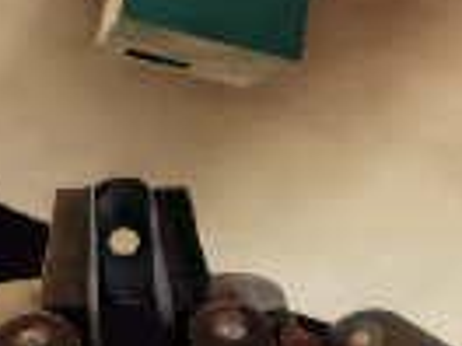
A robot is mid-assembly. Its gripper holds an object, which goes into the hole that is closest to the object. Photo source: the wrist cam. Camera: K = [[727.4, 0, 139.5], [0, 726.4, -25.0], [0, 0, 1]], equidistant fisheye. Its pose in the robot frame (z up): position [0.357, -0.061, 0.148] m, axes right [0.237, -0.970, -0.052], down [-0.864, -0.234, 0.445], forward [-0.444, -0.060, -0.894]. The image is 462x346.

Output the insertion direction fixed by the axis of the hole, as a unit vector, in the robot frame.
[0.70, 0.00, -0.72]

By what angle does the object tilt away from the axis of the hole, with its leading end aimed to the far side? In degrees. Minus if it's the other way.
-1

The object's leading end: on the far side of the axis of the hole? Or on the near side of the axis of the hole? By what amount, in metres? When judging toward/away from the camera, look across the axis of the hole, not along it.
Hard to tell from this view: somewhere between 0.001 m to the near side and 0.013 m to the far side. I'd look again from closer, or from another side.

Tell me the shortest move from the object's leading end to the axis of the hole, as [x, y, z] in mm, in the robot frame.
[1.8, -2.0, 1.7]

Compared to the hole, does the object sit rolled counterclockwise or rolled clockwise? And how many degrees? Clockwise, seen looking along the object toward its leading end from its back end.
Unclear from this view: somewhere between 6° counterclockwise and 33° counterclockwise. A closer look or another angle would help.

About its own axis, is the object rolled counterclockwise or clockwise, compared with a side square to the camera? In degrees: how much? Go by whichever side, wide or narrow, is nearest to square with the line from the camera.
Can't tell exactly from this view: somewhere between 6° clockwise and 22° counterclockwise. I'd look again from closer, or from another side.

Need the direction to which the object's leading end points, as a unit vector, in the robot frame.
[0.66, 0.25, -0.70]
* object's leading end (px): (121, 178)
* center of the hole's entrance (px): (157, 59)
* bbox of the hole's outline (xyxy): [123, 49, 192, 69]
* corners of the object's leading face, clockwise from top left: (94, 179), (146, 176), (147, 177), (97, 180)
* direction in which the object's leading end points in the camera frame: [-0.05, -0.95, 0.32]

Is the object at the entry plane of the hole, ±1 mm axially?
no
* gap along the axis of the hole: 0.025 m
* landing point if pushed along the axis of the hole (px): (146, 59)
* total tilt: 15°
